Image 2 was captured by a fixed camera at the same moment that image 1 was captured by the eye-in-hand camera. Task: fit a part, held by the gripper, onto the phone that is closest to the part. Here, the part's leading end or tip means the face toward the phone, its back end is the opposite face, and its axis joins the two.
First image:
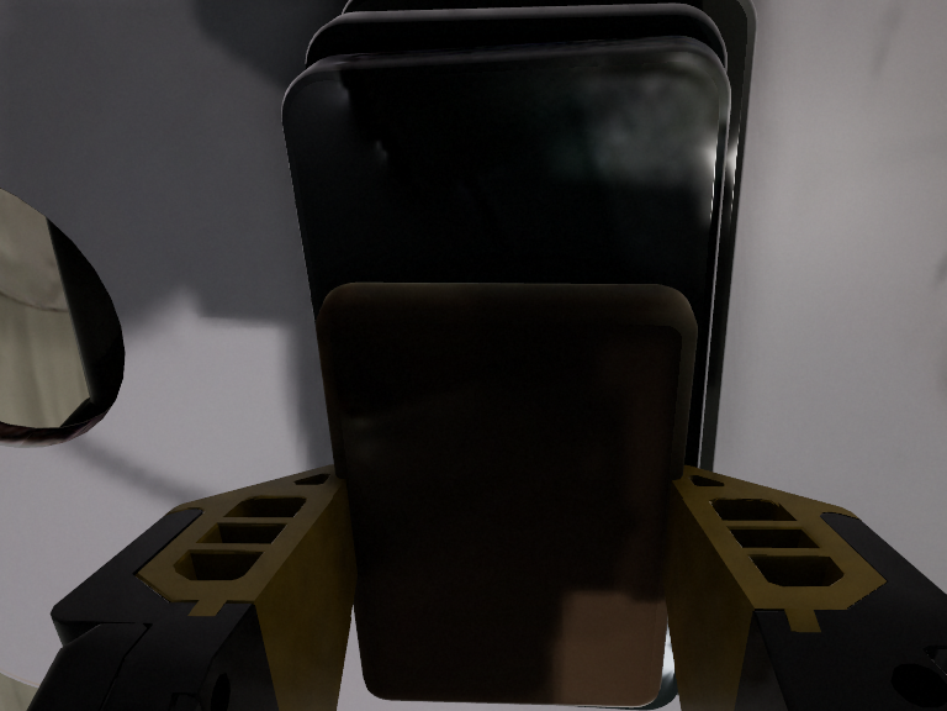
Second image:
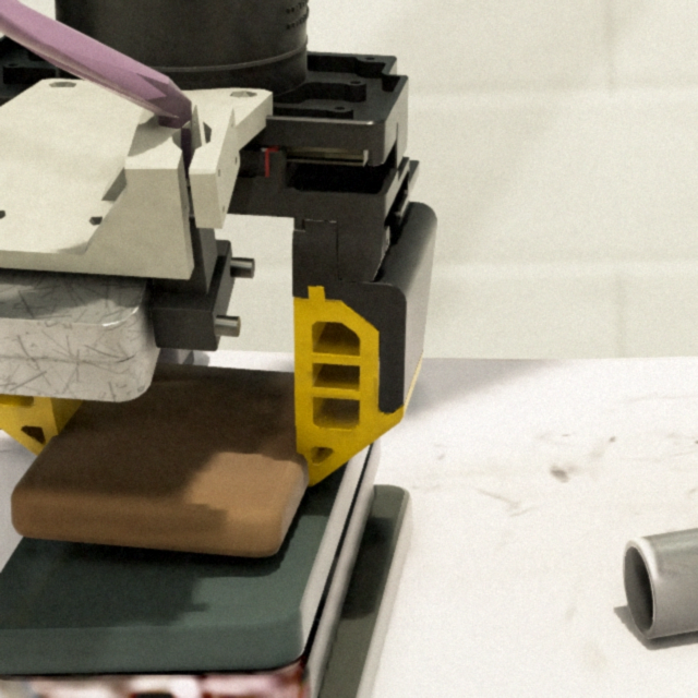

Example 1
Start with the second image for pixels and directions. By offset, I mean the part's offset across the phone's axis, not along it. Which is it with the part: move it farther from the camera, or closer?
Move it farther from the camera, 6 mm.

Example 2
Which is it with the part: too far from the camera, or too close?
Too close to the camera, 6 mm.

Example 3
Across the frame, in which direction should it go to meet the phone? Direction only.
right

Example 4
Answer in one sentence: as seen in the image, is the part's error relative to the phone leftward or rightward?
Its error is leftward.

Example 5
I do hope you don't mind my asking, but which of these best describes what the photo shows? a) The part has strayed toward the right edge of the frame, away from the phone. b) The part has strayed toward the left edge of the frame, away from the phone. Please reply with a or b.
b

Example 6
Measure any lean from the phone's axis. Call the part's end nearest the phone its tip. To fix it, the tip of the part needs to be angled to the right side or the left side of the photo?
It needs to be angled to the right side.

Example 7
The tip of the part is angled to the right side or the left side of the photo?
It is angled to the left side.
